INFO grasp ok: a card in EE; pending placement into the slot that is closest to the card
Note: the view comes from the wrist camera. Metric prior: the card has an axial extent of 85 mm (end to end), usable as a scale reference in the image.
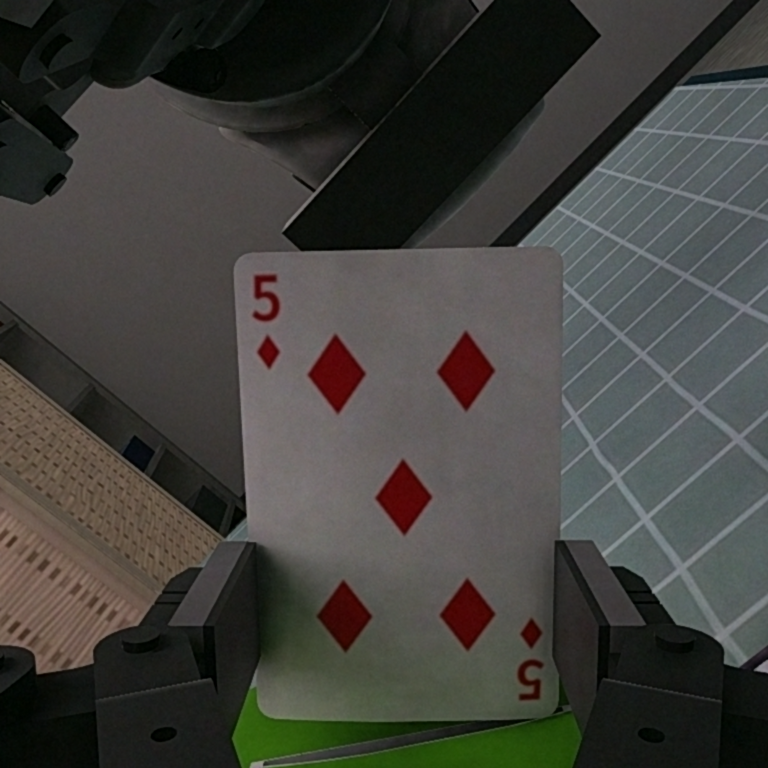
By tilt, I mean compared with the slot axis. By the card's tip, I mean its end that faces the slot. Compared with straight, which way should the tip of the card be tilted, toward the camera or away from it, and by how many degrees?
Toward the camera, 2°

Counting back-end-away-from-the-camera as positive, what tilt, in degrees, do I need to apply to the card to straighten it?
2 degrees

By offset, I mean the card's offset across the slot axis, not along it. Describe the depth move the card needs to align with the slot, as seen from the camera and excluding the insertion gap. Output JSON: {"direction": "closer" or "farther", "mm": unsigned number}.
{"direction": "farther", "mm": 2}

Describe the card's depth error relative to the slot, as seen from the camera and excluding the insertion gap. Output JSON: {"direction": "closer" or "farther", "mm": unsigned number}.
{"direction": "closer", "mm": 2}

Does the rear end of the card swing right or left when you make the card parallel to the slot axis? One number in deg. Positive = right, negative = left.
-11

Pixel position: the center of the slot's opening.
[411, 739]

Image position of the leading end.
[407, 719]

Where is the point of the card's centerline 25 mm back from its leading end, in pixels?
[404, 591]

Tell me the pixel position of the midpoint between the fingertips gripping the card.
[405, 598]

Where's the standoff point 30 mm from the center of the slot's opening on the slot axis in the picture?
[378, 590]

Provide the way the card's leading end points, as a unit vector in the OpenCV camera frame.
[0.02, 0.99, 0.17]

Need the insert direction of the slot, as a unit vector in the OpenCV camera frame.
[0.20, 0.97, 0.16]

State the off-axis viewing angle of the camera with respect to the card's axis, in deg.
58

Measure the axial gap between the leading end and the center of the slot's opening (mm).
5

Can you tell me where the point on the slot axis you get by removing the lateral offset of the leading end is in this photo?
[406, 714]

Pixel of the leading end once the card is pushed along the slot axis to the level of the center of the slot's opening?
[412, 744]

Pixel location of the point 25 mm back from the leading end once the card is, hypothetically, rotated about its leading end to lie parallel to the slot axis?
[379, 593]

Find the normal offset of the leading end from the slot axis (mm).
2
